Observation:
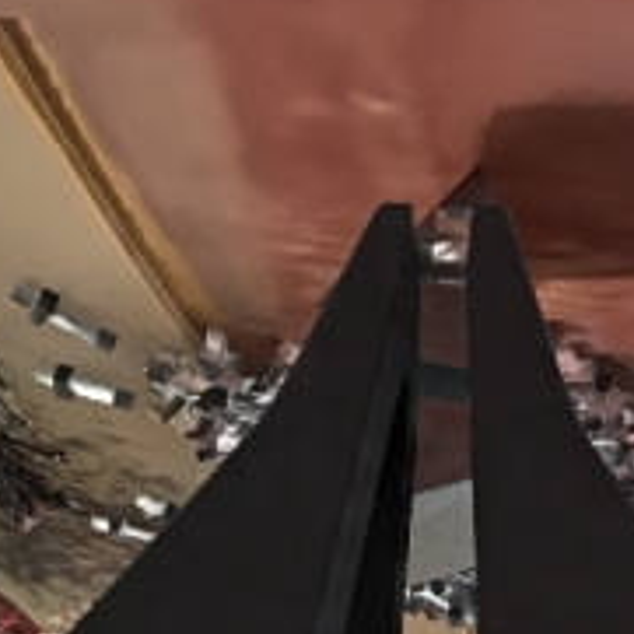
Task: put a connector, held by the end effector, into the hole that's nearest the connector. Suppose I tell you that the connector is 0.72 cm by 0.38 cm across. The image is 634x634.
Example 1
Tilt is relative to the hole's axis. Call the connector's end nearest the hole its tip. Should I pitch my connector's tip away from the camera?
No.
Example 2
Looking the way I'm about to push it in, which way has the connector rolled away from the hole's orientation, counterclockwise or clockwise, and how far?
Counterclockwise, 10.2°.
